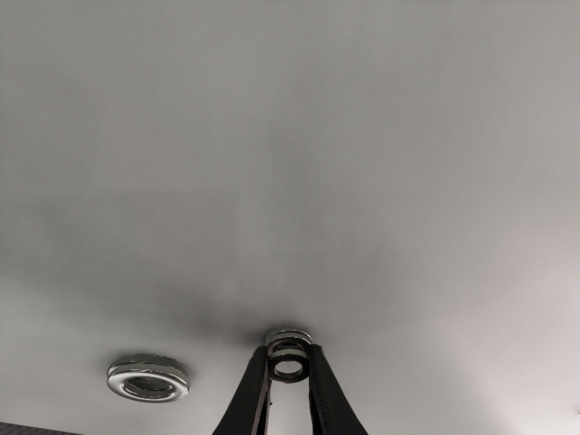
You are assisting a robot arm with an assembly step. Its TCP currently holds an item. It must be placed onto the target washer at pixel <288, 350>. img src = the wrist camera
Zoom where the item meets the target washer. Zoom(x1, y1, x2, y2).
zoom(250, 320, 350, 420)
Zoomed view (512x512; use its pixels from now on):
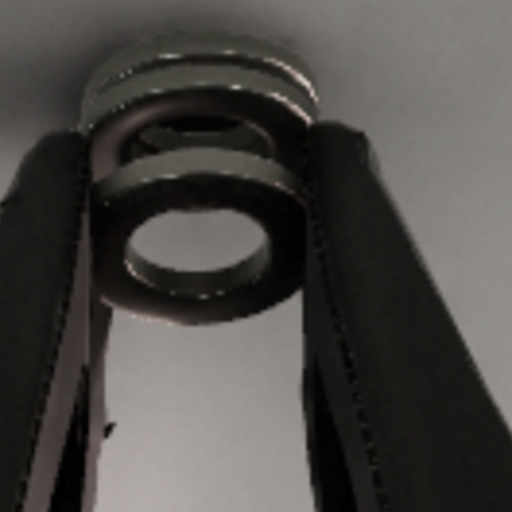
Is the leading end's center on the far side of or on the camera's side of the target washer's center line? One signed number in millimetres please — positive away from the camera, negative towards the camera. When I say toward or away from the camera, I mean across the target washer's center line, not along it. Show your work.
Leading end at (197, 228), target washer at (199, 155)
Gap along the axis ≈ 4.4 mm
Pushed straight on, it lands at (196, 168)
Its miss has a component of 12.2 px away from the camera
Scale that way ≈ 6.41 px/mm
Offset = 12.2 / 6.41 = 1.9 mm
So: 1.9
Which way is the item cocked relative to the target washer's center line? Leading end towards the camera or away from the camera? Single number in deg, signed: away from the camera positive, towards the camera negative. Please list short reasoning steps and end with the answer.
If it were straight, the item would be seen about 66° from end-on
It's seen about 59° from end-on
Its tail end leans 66 - 59 = 7° towards the camera, so its leading end points away from the camera
So: 7
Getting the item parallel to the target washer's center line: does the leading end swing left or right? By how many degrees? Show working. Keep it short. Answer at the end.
Leading end at (197, 228)
10 mm back along its center line: (200, 376)
If it were straight, that would be at (200, 385)
The difference has a component of 0.2 px right
At about 14.26 px/mm, that's 0.2 / 14.26 = 0.0 mm
Its tail end leans asin(0.0 / 10) = 0° that way
So: 0 deg
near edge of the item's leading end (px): (195, 146)
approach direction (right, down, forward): [-0.03, -0.53, 0.85]
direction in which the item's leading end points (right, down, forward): [-0.03, -0.42, 0.90]
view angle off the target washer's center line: 64 deg
